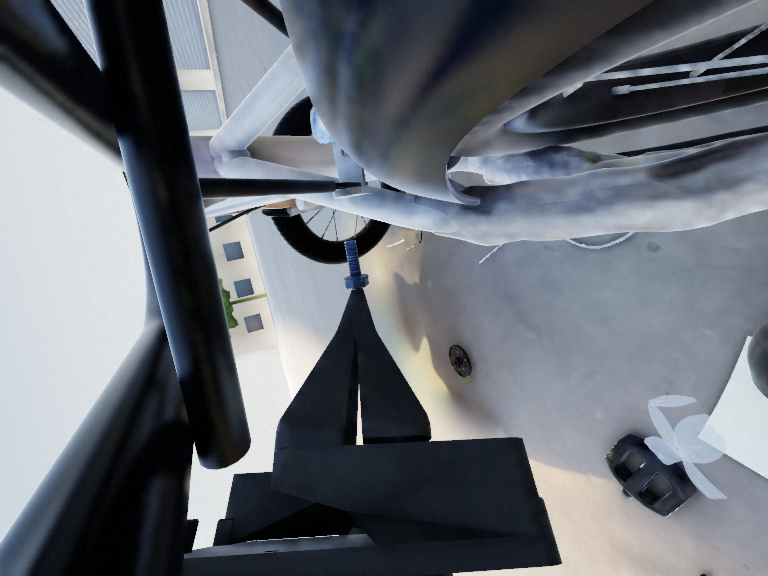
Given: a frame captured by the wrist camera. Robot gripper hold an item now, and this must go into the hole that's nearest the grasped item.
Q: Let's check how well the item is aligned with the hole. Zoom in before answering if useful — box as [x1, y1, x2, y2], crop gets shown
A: [250, 160, 410, 320]
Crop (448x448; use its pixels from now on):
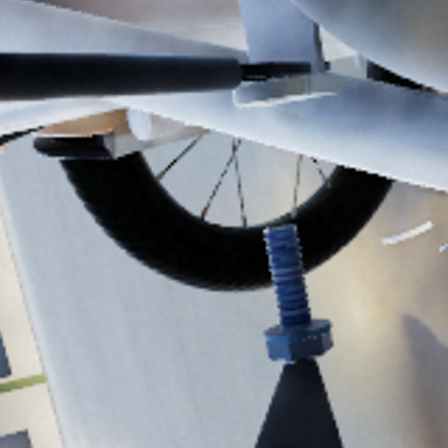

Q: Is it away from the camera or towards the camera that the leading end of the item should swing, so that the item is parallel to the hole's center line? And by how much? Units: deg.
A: 0 deg

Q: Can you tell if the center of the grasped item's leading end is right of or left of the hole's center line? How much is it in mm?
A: 2.3 mm left

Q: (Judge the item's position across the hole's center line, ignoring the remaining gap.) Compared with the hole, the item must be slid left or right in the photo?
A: Right

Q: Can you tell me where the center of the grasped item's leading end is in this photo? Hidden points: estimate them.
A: [279, 227]

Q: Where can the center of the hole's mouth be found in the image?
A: [272, 100]

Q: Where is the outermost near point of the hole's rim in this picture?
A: [272, 99]

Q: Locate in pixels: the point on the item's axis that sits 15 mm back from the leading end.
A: [295, 315]

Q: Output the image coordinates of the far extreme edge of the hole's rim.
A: [272, 101]

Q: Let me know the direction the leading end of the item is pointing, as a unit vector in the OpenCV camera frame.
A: [-0.15, -0.96, -0.24]

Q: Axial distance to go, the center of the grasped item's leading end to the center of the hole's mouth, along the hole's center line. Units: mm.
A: 20.3 mm

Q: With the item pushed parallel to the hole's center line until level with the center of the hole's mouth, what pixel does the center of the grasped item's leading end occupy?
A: [258, 102]

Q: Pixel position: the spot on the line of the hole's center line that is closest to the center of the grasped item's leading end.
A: [293, 224]

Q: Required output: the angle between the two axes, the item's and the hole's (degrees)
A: 0
